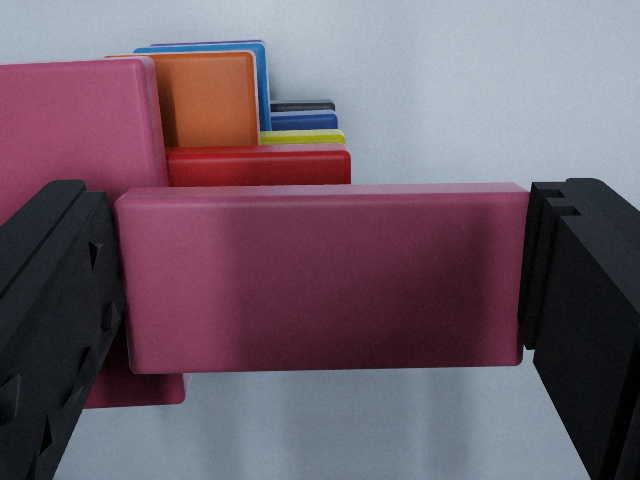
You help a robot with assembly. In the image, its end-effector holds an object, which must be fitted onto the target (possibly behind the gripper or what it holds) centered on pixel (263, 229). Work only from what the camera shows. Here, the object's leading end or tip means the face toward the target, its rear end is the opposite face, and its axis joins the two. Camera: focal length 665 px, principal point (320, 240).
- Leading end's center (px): (324, 267)
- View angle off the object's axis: 18.7°
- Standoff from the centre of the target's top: 10 mm
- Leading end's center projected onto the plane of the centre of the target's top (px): (322, 239)
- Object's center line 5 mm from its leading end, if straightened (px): (326, 284)
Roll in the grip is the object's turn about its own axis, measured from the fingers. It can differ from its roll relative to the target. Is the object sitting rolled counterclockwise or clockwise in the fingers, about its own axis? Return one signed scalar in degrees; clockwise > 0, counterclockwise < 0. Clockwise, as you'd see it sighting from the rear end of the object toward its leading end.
-0.7
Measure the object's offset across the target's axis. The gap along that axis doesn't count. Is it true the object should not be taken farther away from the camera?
Yes
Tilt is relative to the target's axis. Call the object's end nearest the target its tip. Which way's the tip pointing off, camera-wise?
Away from the camera.
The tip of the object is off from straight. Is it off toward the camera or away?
away
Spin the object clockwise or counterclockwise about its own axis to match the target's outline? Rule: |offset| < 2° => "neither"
neither
